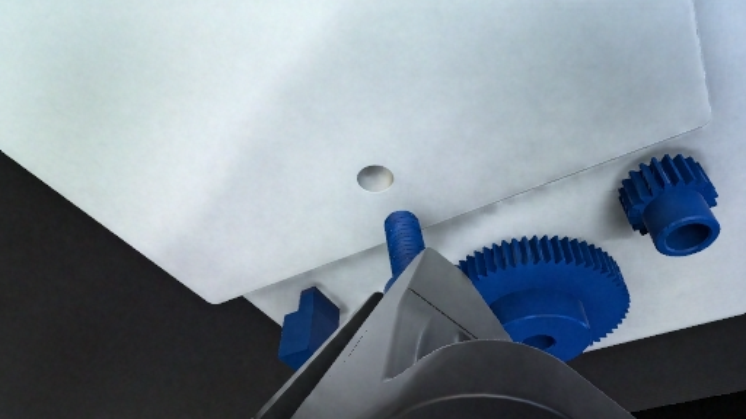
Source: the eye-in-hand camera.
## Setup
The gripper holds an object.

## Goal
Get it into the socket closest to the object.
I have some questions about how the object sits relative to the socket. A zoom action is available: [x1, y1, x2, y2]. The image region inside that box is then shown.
[300, 130, 460, 290]
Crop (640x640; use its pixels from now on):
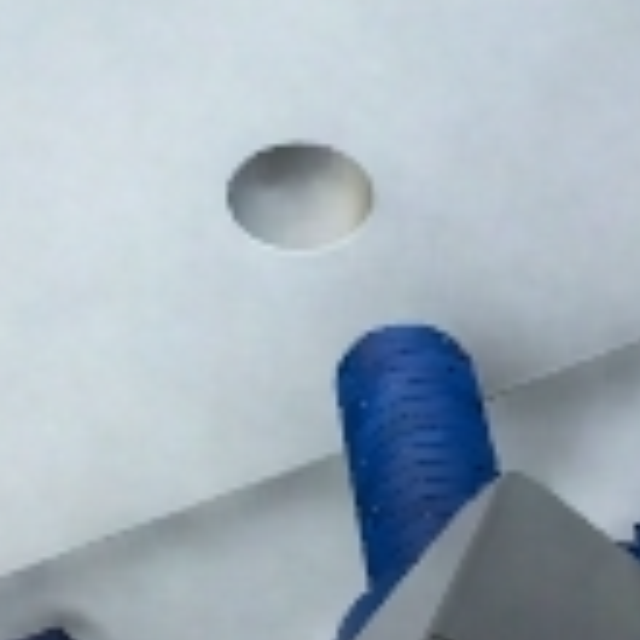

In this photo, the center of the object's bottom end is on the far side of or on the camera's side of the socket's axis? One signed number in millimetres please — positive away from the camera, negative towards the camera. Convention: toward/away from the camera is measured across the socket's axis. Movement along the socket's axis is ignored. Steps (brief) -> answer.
Leading end at x=404, y=376, socket at x=300, y=200
Gap along the axis ≈ 13.3 mm
Pushed straight in, it lands at x=400, y=222
Its miss has a component of 22.8 px away from the camera
Scale that way ≈ 11.69 px/mm
Offset = 22.8 / 11.69 = 2.0 mm
=> 2.0

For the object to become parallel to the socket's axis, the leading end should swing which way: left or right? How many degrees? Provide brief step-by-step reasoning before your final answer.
Leading end at x=404, y=376
10 mm back along its center line: x=427, y=495
If it were straight, that would be at x=407, y=507
The difference has a component of 19.4 px right
At about 18.02 px/mm, that's 19.4 / 18.02 = 1.1 mm
Its tail end leans asin(1.1 / 10) = 6° that way, so its leading end points left
=> Right, 6 degrees
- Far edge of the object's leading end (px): x=404, y=428
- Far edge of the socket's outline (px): x=301, y=252
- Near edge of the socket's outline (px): x=299, y=145
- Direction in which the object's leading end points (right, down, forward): [-0.09, -0.64, 0.76]
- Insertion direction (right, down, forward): [0.02, -0.71, 0.70]
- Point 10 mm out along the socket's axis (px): x=297, y=313
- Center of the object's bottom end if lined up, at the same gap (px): x=296, y=353
